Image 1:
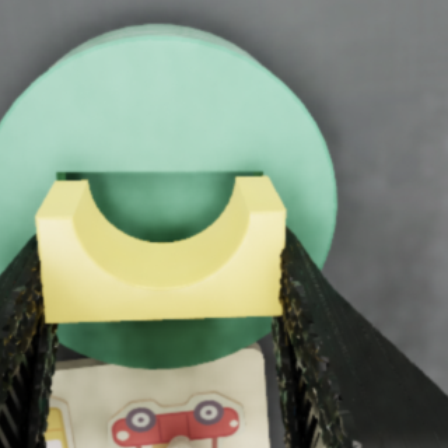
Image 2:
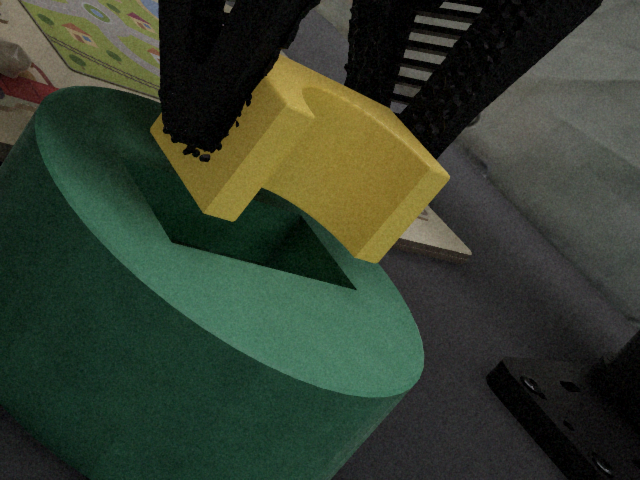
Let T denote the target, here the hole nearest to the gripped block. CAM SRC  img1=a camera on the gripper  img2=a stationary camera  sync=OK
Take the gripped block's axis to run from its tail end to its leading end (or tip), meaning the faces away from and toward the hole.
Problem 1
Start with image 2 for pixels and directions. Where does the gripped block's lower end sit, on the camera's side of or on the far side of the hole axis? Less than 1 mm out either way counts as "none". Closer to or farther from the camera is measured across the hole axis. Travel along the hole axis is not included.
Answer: camera's side

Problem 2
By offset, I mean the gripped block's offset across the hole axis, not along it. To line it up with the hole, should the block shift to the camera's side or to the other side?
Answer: the other side

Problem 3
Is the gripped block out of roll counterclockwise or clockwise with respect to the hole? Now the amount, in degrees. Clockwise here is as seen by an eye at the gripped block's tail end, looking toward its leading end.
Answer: 1° counterclockwise

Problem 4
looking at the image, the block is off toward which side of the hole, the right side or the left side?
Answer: the right side

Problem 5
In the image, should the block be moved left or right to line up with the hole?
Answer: Left

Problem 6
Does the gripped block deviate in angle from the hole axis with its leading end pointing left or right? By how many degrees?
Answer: 1° left

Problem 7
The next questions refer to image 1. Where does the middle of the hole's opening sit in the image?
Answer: [160, 218]

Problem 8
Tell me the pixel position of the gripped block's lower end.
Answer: [163, 224]

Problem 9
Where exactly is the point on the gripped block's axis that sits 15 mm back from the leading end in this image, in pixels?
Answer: [163, 246]

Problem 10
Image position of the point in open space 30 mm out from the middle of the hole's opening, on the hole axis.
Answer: [161, 264]

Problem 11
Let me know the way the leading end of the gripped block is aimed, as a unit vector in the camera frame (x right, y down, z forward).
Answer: [-0.05, -0.30, 0.95]

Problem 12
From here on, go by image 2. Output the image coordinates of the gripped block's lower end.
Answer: [268, 202]

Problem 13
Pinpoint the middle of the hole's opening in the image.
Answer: [244, 227]

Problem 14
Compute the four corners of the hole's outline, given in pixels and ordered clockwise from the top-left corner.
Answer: [119, 156], [301, 215], [357, 290], [171, 242]

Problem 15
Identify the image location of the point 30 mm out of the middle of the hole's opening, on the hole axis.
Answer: [320, 126]

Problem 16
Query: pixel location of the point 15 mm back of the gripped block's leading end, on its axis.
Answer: [308, 152]

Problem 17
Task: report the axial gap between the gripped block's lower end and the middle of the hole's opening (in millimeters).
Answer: 8.9

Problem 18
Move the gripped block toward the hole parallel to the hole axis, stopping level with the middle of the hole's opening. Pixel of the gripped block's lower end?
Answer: [246, 231]

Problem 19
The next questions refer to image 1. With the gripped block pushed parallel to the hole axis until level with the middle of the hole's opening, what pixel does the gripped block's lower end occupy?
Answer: [163, 212]
